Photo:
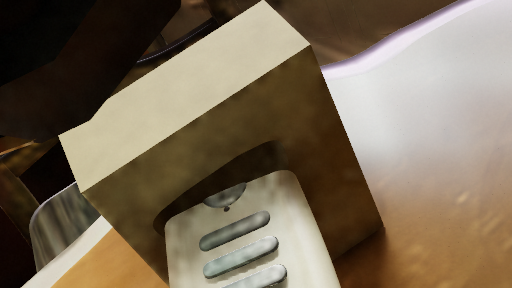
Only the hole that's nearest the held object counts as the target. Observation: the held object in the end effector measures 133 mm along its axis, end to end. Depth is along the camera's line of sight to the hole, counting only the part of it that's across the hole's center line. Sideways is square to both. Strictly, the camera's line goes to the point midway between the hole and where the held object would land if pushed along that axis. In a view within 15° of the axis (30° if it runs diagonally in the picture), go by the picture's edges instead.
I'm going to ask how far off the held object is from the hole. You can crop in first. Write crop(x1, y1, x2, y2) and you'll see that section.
crop(80, 58, 310, 288)
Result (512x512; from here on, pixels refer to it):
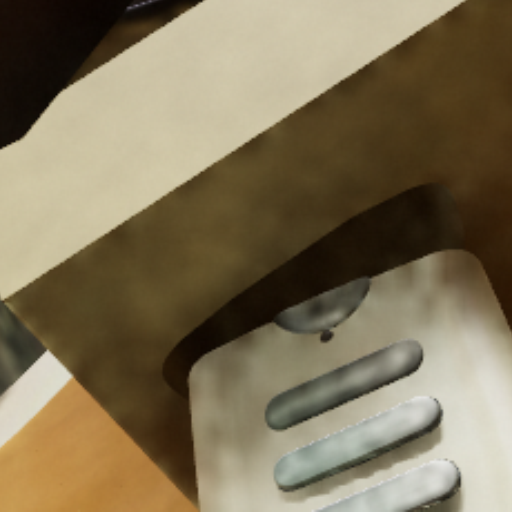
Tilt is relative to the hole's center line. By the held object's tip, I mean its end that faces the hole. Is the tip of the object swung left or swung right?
It's swung right.
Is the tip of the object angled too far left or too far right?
Too far right
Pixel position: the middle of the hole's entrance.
[323, 306]
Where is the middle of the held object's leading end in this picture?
[342, 331]
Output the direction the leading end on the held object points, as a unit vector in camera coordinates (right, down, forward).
[-0.22, -0.67, 0.71]
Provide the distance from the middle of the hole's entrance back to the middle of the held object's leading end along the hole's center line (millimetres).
6.5 mm
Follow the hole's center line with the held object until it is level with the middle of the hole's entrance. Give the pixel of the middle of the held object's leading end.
[325, 306]
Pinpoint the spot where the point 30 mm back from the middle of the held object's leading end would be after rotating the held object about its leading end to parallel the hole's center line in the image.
[428, 466]
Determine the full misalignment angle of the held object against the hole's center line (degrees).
13°
